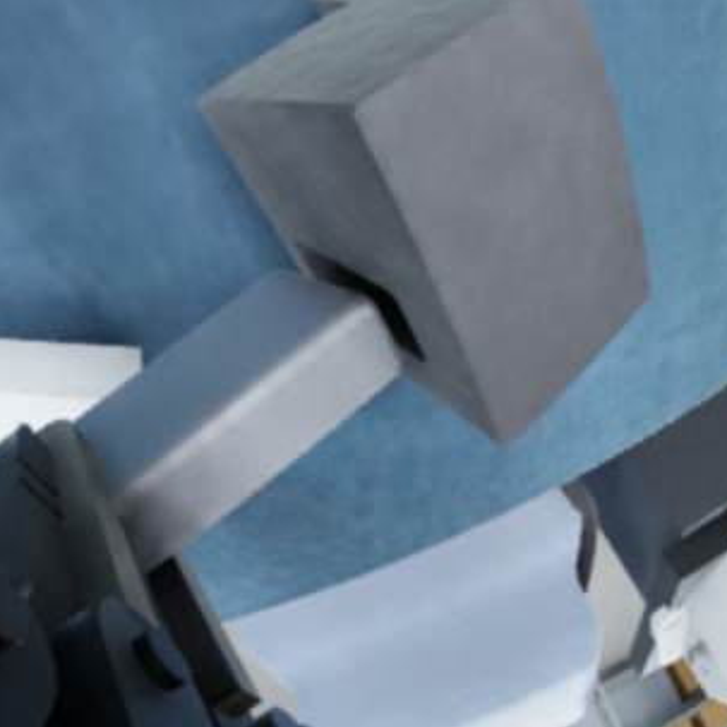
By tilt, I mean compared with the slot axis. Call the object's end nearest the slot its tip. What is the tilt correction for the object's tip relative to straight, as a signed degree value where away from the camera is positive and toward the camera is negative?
-5°
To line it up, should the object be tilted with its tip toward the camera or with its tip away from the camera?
Tilt it 5° with its tip toward the camera.
